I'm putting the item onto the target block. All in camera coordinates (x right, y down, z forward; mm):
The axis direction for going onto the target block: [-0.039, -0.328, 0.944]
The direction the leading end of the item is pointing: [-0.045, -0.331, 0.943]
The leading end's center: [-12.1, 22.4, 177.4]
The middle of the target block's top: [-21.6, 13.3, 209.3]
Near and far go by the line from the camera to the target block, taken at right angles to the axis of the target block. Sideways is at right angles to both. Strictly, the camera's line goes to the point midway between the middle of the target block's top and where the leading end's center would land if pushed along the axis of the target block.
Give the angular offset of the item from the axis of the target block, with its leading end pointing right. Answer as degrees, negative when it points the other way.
0
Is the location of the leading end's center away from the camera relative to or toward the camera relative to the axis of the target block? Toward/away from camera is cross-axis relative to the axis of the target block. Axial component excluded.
toward
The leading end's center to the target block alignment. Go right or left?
left
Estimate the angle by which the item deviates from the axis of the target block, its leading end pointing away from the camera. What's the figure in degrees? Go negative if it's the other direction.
0
